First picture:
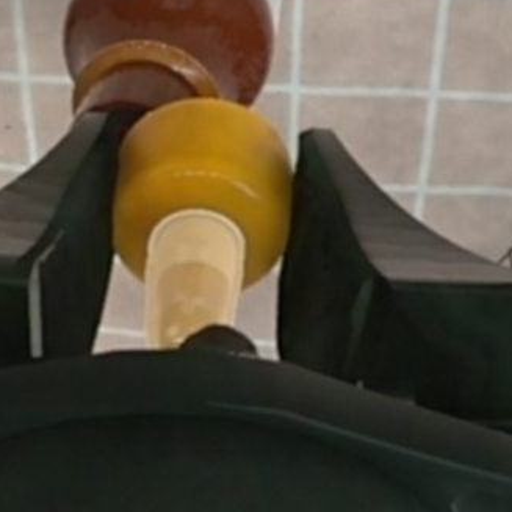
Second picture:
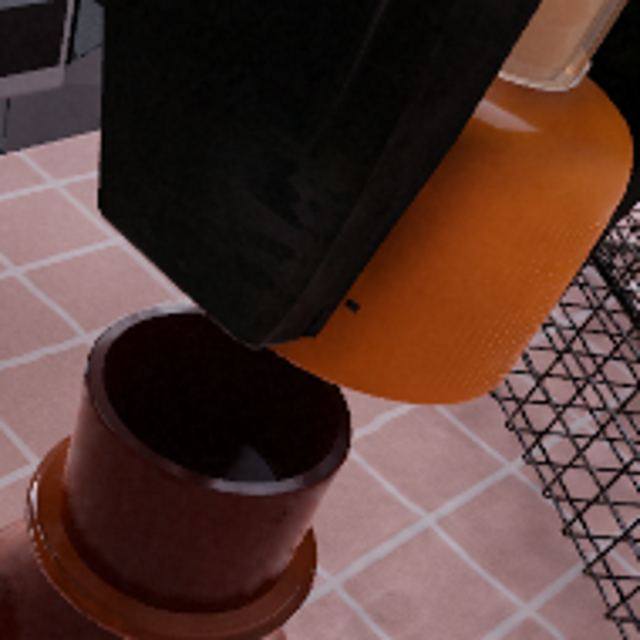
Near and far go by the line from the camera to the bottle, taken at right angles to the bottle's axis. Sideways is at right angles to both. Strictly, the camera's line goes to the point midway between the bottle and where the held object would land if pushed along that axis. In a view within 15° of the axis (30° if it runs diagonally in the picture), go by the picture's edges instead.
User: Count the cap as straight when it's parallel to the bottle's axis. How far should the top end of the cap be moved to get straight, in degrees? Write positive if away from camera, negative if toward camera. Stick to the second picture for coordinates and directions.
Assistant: -4°
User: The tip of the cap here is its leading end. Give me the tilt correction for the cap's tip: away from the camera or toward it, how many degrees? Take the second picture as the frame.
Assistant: Away from the camera, 4°
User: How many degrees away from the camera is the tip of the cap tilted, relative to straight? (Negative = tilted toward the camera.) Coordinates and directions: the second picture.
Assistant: -4°
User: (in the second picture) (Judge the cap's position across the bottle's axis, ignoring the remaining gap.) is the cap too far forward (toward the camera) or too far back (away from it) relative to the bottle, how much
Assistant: too far back, 13.7 mm
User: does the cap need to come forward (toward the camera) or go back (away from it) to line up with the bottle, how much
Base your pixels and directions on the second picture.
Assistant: forward, 13.7 mm
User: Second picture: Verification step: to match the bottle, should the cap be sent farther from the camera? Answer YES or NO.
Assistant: NO
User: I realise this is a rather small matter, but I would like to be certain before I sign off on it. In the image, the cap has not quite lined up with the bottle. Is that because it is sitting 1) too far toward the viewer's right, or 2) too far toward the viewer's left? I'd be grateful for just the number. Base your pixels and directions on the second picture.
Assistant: 1
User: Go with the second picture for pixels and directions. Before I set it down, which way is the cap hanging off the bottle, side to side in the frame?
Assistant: Right
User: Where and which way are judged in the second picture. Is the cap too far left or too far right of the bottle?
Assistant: right
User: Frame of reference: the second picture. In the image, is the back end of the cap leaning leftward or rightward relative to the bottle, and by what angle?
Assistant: Rightward, 3°
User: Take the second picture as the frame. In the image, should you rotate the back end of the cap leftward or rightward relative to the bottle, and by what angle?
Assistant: Leftward, 3°
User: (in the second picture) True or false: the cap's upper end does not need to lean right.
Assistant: true
